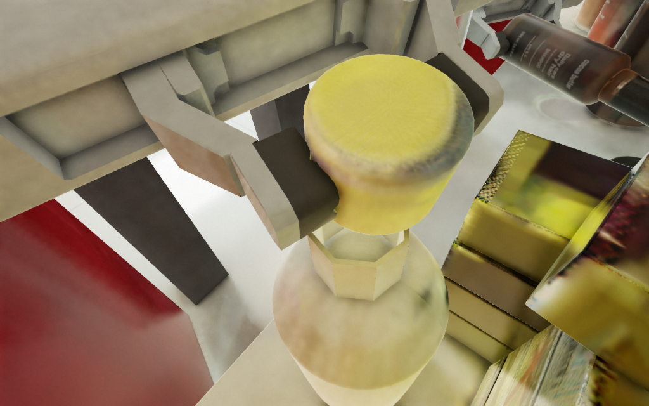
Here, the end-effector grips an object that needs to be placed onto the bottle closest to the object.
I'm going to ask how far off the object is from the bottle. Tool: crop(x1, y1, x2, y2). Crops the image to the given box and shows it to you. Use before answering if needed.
crop(240, 30, 560, 350)
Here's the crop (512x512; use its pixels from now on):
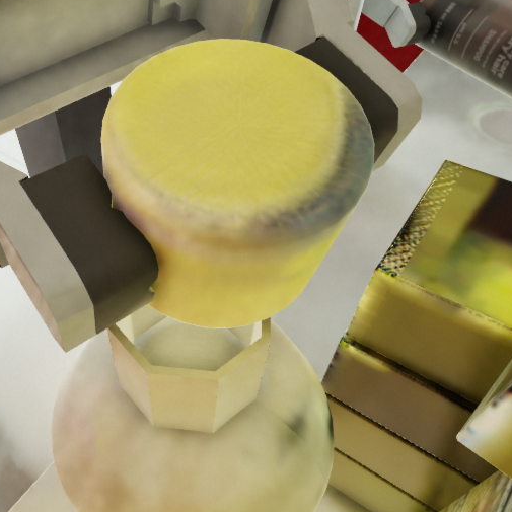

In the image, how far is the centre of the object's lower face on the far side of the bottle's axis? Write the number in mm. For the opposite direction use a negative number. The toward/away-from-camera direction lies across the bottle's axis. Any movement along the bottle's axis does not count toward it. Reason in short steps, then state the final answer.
Lower end at (211, 235), bottle at (189, 305)
Gap along the axis ≈ 8.1 mm
Pushed straight on, it lands at (209, 266)
Its miss has a component of 39.3 px to the far side
Scale that way ≈ 4.63 px/mm
Offset = 39.3 / 4.63 = 8.5 mm
Final answer: 8.5

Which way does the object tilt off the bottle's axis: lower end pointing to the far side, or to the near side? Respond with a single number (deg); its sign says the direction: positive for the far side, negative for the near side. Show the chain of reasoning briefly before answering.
If it were straight, the object would be seen about 43° from end-on
It's seen about 33° from end-on
Its back end leans 43 - 33 = 10° to the near side, so its lower end points to the far side
Final answer: 10

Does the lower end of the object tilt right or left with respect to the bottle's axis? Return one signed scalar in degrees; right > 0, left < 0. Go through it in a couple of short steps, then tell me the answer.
Lower end at (211, 235)
20 mm back along its center line: (232, 152)
If it were straight, that would be at (217, 133)
The difference has a component of 14.8 px right
At about 7.68 px/mm, that's 14.8 / 7.68 = 1.9 mm
Its back end leans asin(1.9 / 20) = 5° that way, so its lower end points left
Final answer: -5

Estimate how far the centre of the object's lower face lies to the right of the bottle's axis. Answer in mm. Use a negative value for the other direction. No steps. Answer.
3.2

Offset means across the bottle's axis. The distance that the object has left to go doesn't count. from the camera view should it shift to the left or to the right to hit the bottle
to the left
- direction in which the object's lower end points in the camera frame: [0.00, 0.47, 0.89]
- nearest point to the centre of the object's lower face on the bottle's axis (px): (189, 275)
